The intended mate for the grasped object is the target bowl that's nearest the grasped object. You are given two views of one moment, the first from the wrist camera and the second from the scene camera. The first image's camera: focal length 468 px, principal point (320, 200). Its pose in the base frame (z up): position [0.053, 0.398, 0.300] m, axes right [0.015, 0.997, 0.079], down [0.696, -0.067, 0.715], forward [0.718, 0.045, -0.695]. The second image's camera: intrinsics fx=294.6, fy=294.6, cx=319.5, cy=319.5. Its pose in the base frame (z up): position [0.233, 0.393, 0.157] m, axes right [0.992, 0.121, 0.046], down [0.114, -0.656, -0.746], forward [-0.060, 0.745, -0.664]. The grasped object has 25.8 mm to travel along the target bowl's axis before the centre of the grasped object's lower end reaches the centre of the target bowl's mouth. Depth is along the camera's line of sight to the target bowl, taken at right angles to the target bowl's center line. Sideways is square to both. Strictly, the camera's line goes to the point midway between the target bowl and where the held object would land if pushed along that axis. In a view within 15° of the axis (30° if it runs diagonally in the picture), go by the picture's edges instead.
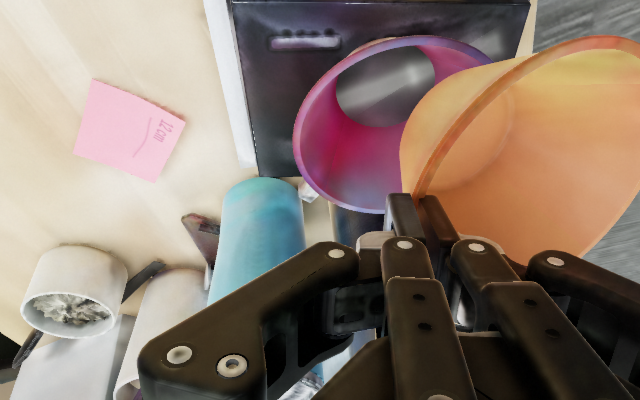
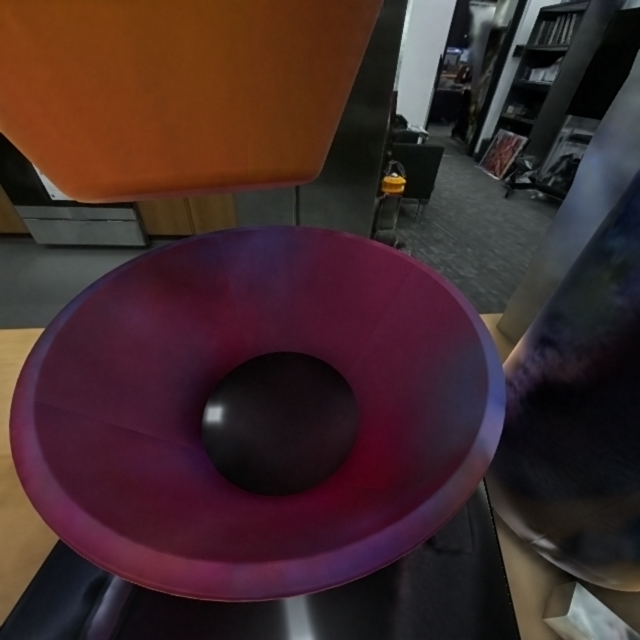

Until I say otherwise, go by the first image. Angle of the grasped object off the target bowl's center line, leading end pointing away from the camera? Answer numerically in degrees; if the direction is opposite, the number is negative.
2
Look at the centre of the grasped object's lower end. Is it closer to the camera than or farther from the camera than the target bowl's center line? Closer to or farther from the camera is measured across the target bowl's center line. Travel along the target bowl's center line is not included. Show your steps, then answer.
The first image: leading end at (456, 132), target bowl at (402, 140)
The second image: leading end at (208, 192), target bowl at (280, 313)
Let g be the gap along the axis, d the offset away from the first image's camera, and s the offset to the right in the first image
s ≈ 26.5 mm
In the first image it looks 4.8 mm out along the axis: 0.66 g + 0.75 d - 0.06 s = 4.8
In the second image it looks -18.2 mm across the axis (right is positive): 0.99 d - 0.16 s = -18.2
Solving: g = 25.7 mm, d = -14.1 mm
Answer: closer
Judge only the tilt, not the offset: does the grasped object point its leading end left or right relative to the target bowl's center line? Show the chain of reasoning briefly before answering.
Leading end at (456, 132)
50 mm back along its center line: (530, 185)
If it were straight, that would be at (491, 208)
The difference has a component of 44.9 px right
At about 2.65 px/mm, that's 44.9 / 2.65 = 16.9 mm
Its tail end leans asin(16.9 / 50) = 20° that way, so its leading end points left
Answer: left
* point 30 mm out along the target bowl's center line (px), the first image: (413, 177)
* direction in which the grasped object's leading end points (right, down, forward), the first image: [-0.36, -0.53, 0.76]
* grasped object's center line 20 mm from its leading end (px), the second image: (189, 108)
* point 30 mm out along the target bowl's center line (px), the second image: (274, 210)
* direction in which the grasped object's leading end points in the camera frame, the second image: [0.09, 0.91, 0.40]
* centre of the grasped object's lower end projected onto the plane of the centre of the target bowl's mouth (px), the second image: (223, 270)
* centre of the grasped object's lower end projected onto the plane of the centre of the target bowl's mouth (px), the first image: (442, 101)
